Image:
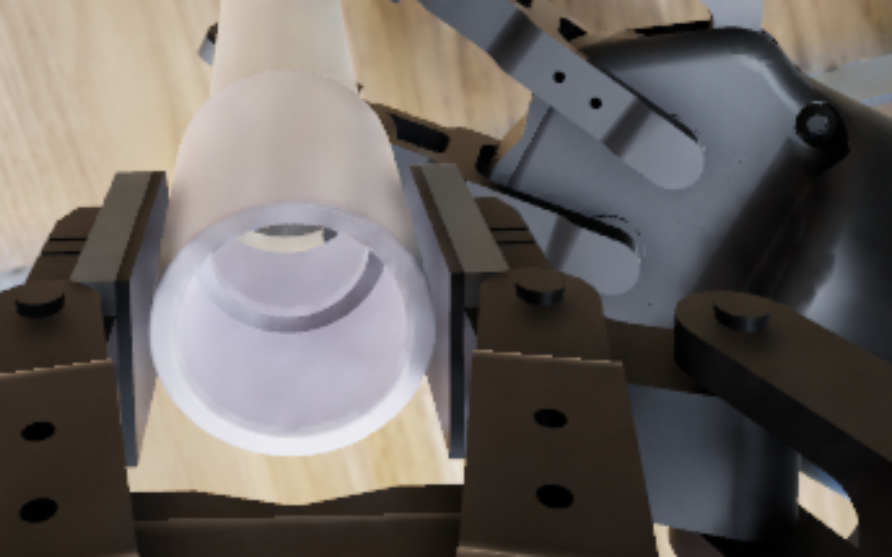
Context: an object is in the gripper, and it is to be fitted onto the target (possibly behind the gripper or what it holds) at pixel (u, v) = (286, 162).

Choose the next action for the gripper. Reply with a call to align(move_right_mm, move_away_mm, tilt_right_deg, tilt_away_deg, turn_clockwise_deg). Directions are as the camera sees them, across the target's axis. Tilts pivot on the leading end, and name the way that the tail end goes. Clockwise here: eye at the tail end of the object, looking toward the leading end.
align(0.2, -0.1, 0, 2, 0)
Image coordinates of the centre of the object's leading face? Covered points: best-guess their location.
(285, 170)
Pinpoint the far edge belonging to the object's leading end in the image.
(288, 267)
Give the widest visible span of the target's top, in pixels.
169 px
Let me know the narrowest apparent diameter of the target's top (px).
152 px
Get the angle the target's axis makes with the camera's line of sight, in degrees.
27°
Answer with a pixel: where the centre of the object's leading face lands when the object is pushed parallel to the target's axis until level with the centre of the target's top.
(284, 163)
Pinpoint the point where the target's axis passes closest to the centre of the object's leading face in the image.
(286, 169)
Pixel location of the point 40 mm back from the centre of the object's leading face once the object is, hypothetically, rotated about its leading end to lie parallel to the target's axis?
(290, 324)
